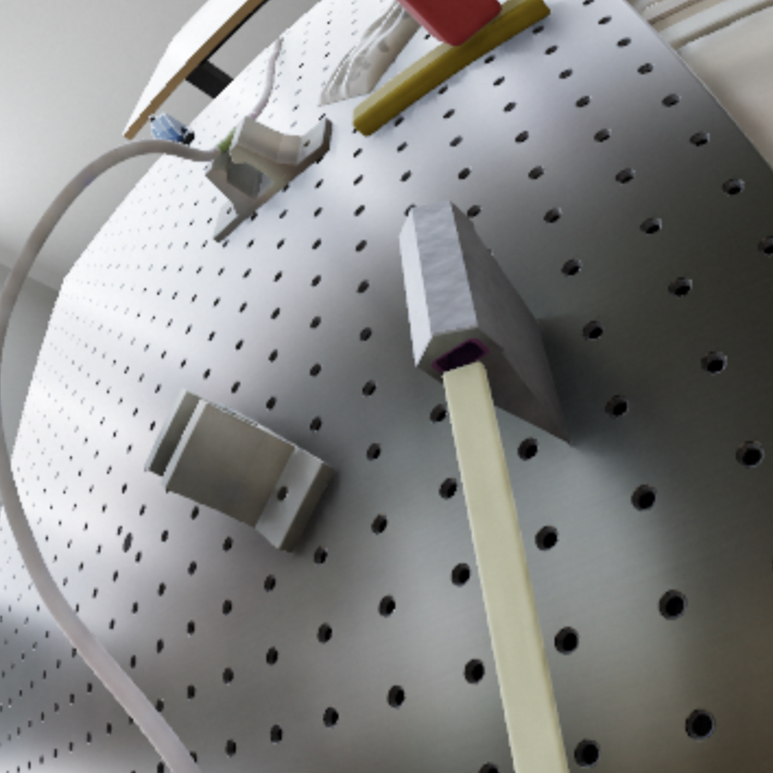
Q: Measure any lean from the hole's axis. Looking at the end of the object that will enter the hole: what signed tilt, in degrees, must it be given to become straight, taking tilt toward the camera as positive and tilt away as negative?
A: -5°
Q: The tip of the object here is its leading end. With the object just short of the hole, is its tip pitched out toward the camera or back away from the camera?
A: Out toward the camera
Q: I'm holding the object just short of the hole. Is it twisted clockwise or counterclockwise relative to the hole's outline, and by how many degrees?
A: Clockwise, 18 degrees.
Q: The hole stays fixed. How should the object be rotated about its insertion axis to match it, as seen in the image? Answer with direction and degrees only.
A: counterclockwise 18 degrees
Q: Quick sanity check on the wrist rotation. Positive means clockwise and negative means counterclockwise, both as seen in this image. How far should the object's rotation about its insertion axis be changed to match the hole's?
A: -18°
